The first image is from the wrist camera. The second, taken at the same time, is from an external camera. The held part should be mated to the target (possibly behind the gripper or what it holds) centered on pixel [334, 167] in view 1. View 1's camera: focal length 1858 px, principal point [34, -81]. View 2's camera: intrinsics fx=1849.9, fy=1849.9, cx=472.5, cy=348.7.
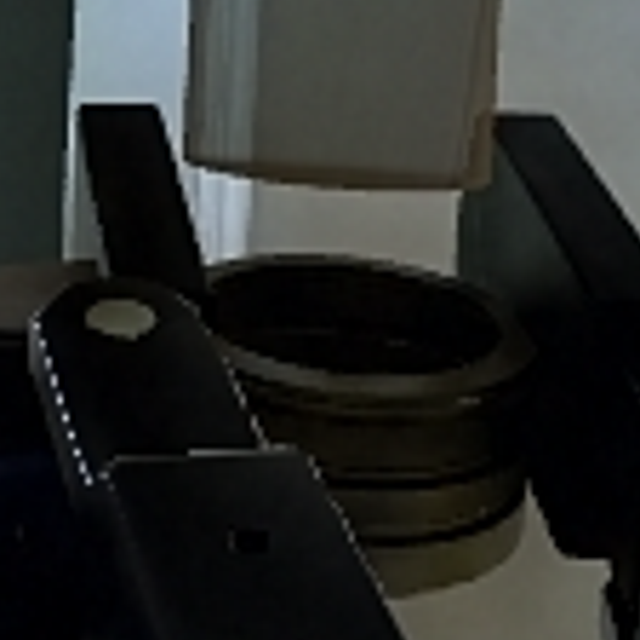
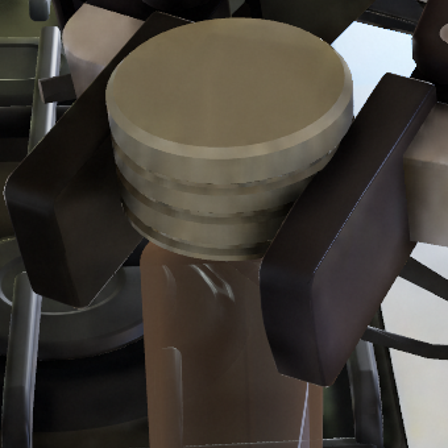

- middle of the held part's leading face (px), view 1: [346, 315]
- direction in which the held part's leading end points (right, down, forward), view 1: [0.04, -0.99, -0.16]
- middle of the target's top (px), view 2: [232, 259]
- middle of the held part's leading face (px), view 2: [239, 187]
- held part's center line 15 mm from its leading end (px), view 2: [230, 92]
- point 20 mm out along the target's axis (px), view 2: [230, 127]
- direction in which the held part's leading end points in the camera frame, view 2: [-0.01, 0.74, 0.67]
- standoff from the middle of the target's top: 12.2 mm
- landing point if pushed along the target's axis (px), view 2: [240, 267]
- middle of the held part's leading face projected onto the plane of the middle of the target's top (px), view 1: [354, 166]

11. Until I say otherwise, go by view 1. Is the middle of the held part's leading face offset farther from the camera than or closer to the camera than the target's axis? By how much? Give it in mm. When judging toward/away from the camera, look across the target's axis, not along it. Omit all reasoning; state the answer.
farther, 1.5 mm

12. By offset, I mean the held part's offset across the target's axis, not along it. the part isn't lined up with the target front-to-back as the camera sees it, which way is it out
back, away from the camera

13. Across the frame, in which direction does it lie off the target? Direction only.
right

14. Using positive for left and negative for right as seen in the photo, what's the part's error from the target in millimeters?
-1.6 mm

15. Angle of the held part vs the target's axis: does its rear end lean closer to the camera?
no

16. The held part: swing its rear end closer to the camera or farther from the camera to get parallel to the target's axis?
closer

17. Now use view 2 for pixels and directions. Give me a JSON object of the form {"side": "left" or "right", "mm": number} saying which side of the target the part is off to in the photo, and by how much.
{"side": "right", "mm": 1.1}

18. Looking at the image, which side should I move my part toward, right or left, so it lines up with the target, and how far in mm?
Left, 1.1 mm
